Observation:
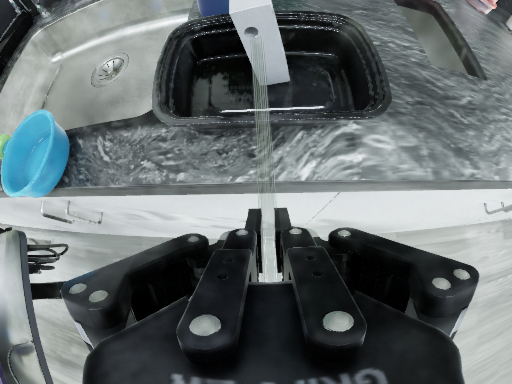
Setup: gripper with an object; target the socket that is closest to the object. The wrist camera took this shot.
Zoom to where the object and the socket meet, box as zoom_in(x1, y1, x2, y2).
zoom_in(200, 0, 300, 100)
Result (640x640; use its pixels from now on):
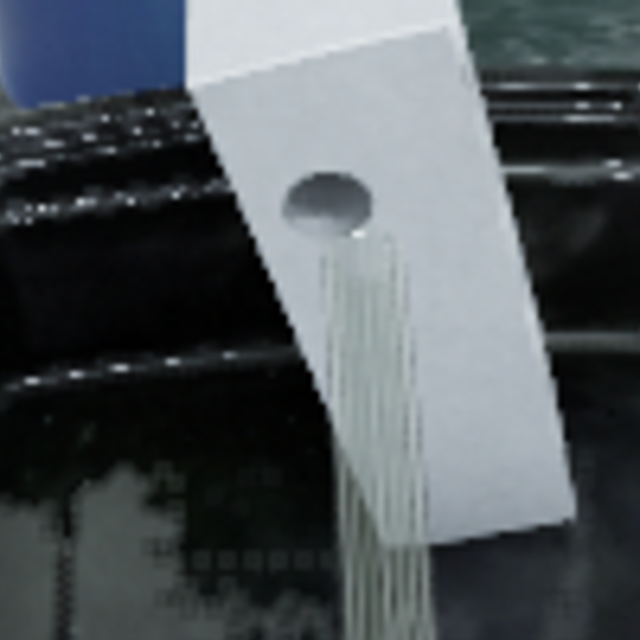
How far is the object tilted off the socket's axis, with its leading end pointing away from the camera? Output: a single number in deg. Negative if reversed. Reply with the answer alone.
1
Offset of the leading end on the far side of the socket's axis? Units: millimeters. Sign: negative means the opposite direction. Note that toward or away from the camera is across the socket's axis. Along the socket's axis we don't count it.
-1.9
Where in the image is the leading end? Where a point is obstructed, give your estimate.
[362, 253]
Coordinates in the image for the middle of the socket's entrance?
[327, 206]
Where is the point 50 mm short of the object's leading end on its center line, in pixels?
[382, 525]
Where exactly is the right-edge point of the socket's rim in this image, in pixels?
[374, 203]
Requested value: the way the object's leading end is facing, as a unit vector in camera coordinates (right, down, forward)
[-0.04, -0.96, 0.28]
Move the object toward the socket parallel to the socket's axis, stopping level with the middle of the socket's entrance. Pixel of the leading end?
[357, 194]
